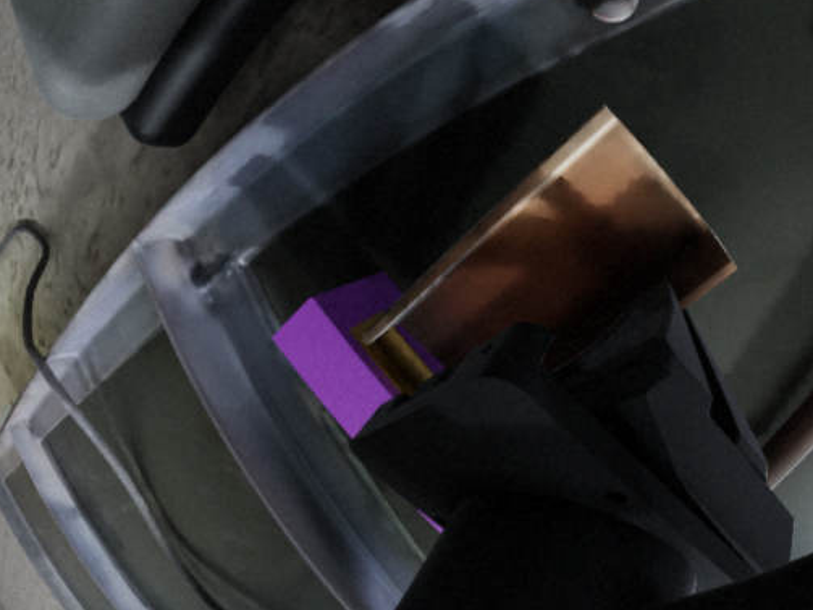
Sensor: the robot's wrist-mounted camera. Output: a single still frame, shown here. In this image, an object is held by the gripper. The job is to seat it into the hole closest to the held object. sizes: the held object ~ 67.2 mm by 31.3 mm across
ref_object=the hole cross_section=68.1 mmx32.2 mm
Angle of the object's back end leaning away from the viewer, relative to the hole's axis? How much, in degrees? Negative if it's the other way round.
-12
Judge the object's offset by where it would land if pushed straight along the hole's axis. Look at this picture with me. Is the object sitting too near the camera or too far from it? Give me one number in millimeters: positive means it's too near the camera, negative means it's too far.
+5 mm
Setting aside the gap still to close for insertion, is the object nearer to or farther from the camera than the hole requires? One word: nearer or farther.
nearer
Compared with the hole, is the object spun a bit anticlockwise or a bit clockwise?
anticlockwise
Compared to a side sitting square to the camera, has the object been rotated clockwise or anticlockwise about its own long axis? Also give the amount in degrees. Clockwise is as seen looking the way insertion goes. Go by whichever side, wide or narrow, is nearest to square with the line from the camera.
anticlockwise, 13°
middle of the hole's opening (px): [420, 384]
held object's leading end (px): [431, 375]
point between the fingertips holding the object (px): [660, 298]
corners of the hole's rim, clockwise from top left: [357, 336], [386, 319], [475, 424], [460, 456]
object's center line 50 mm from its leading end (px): [511, 311]
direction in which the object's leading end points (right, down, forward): [-0.68, 0.59, 0.43]
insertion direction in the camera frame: [-0.75, 0.62, 0.23]
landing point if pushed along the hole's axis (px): [415, 387]
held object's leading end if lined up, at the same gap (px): [435, 372]
